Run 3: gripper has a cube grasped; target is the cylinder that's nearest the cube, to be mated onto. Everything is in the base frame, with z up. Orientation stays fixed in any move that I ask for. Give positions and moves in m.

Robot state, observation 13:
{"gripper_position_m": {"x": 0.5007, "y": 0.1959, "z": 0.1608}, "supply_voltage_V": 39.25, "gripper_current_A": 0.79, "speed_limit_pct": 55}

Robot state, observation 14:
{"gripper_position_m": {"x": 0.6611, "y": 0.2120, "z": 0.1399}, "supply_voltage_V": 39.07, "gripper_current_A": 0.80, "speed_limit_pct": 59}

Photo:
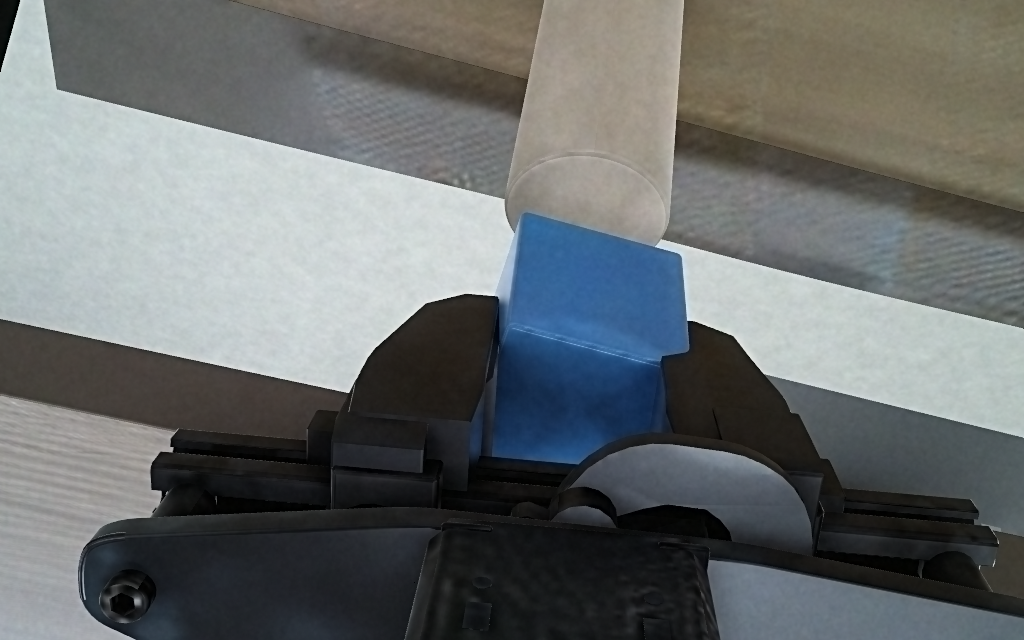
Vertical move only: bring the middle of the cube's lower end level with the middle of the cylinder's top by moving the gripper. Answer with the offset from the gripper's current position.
{"x": 0.0000, "y": 0.0000, "z": -0.0196}
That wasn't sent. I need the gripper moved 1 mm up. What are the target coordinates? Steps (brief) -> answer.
Now at {"x": 0.6611, "y": 0.2120, "z": 0.1399}
Move by {"x": 0.0000, "y": 0.0000, "z": 0.0010}
x: 0.6611 + 0.0000 = 0.6611
y: 0.2120 + 0.0000 = 0.2120
z: 0.1399 + 0.0010 = 0.1409
Final answer: {"x": 0.6611, "y": 0.2120, "z": 0.1409}
